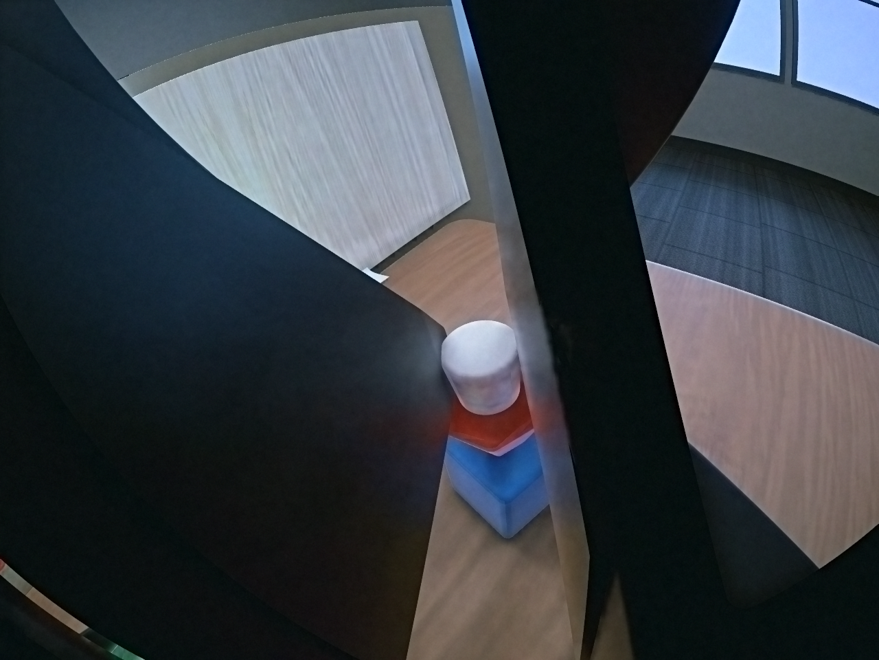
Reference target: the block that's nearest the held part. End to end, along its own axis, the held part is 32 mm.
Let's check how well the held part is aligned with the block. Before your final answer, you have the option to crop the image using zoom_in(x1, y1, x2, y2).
zoom_in(290, 260, 630, 600)
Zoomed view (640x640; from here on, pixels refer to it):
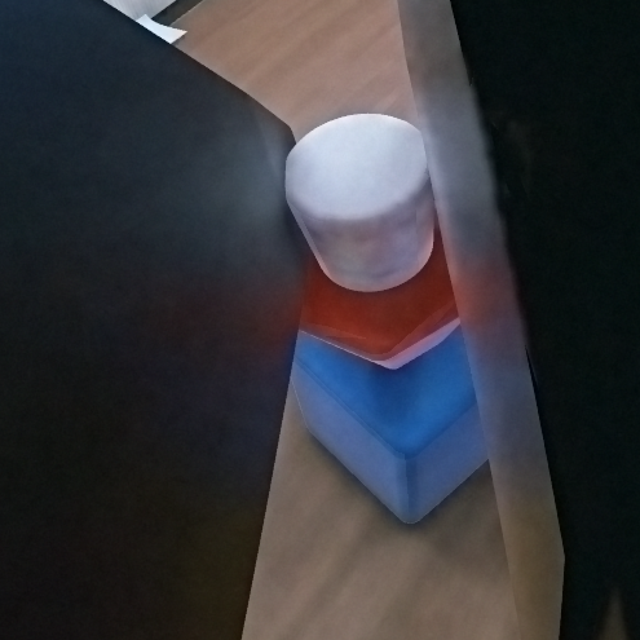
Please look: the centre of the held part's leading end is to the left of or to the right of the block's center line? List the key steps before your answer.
Bottom at (393, 323), block at (414, 329)
Gap along the axis ≈ 4.2 mm
Pushed straight on, it lands at (395, 339)
Its miss has a component of 19.8 px left
Scale that way ≈ 6.88 px/mm
Offset = 19.8 / 6.88 = 2.9 mm
=> Left
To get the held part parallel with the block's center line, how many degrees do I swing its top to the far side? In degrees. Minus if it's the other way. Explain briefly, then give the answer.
If it were straight, the held part would be seen about 34° from end-on
It's seen about 34° from end-on
Its top leans 34 - 34 = 0°
=> 0
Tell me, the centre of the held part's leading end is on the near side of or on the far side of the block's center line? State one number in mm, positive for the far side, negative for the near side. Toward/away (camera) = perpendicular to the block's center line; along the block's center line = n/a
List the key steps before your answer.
Bottom at (393, 323), block at (414, 329)
Gap along the axis ≈ 4.2 mm
Pushed straight on, it lands at (395, 339)
Its miss has a component of 7.7 px to the near side
Scale that way ≈ 5.7 px/mm
Offset = 7.7 / 5.7 = 1.4 mm
=> -1.4
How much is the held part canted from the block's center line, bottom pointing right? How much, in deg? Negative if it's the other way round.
+4
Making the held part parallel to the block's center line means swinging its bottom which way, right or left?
Left
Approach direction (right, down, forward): [0.17, 0.75, 0.64]
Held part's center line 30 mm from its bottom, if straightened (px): (377, 170)
